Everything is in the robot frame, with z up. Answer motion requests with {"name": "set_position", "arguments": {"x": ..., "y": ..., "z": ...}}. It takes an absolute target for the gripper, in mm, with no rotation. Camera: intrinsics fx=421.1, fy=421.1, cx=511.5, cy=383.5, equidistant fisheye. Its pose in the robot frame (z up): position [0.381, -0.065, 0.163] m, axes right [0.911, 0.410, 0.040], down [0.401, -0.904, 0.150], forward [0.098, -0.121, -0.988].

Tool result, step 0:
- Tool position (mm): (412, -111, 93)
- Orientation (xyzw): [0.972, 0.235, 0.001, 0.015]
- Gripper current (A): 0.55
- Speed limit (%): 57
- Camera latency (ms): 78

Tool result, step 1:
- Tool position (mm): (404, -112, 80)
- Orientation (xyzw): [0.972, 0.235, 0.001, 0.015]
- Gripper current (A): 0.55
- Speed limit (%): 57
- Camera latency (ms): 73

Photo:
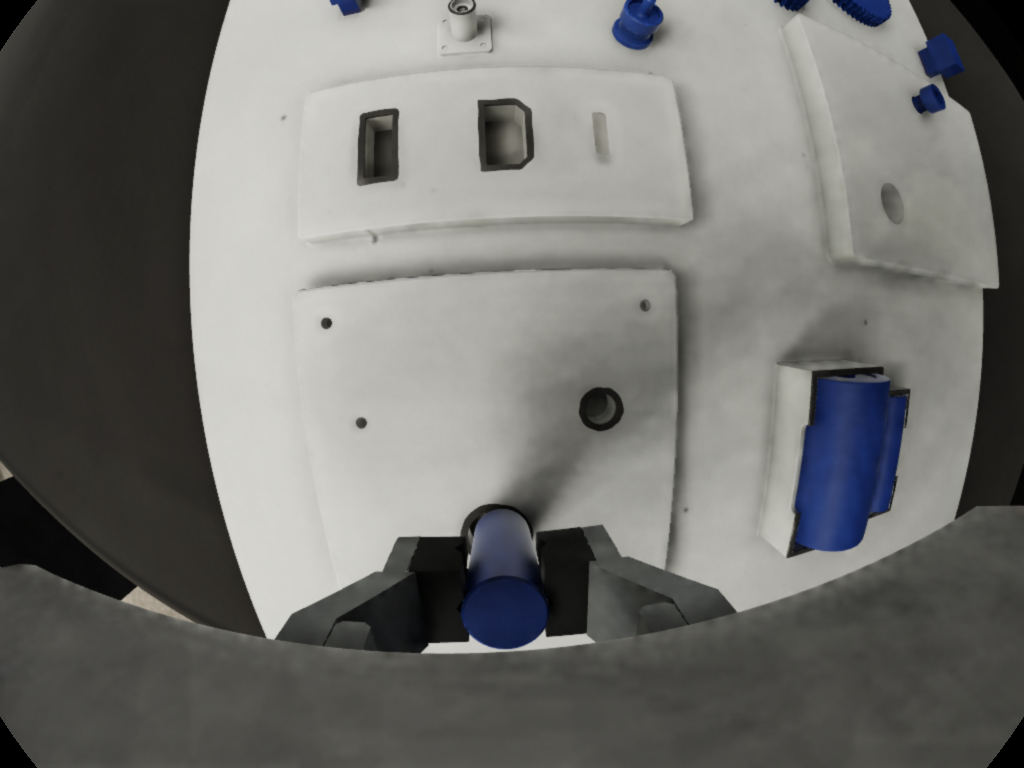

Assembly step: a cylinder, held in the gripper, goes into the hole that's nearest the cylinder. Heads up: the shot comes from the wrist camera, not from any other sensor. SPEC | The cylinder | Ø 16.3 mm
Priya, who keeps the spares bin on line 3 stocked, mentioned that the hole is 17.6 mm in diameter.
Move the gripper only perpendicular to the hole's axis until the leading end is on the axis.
{"name": "set_position", "arguments": {"x": 404, "y": -115, "z": 80}}

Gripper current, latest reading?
0.55 A

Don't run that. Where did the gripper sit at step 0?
(412, -111, 93)
